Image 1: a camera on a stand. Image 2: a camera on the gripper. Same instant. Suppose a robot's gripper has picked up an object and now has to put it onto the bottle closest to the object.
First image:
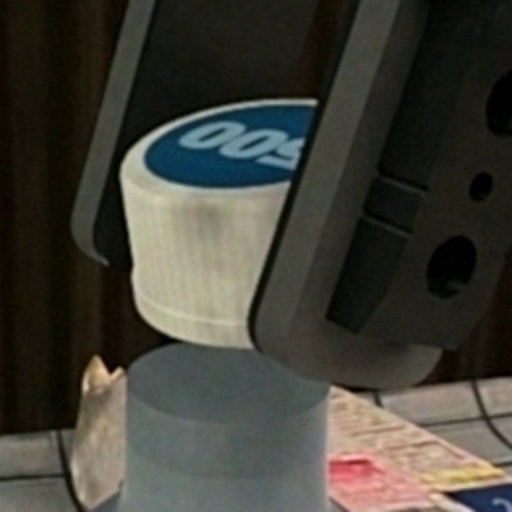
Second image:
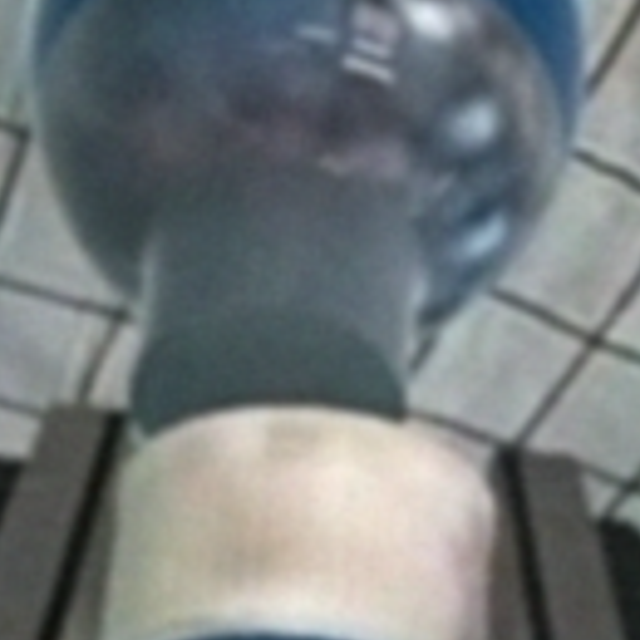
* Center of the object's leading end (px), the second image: (305, 510)

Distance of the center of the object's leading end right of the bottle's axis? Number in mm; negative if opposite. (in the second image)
4

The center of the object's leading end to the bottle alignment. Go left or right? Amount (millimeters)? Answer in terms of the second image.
Left, 4 mm
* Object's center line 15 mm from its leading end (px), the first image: (256, 161)
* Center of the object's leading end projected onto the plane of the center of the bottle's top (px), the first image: (264, 385)
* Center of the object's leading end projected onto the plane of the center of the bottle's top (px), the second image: (315, 394)
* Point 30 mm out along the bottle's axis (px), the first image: (234, 136)
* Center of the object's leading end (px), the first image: (268, 282)

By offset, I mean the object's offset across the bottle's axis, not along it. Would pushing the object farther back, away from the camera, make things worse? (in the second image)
No

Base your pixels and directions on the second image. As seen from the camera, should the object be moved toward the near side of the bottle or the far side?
far

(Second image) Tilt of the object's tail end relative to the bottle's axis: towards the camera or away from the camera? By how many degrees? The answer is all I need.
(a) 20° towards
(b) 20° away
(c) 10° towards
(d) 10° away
d

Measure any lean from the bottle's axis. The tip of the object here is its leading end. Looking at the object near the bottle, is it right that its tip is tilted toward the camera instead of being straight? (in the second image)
Yes
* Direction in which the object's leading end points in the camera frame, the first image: [0.15, 0.85, 0.51]
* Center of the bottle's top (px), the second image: (267, 408)

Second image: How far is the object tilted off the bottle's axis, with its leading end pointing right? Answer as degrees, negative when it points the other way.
-1
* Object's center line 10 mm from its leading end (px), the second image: (296, 619)
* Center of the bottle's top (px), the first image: (227, 378)
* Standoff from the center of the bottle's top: 13 mm

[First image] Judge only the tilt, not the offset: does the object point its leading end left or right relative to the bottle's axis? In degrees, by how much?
Right, 7°

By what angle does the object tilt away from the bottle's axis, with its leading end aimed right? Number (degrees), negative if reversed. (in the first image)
7
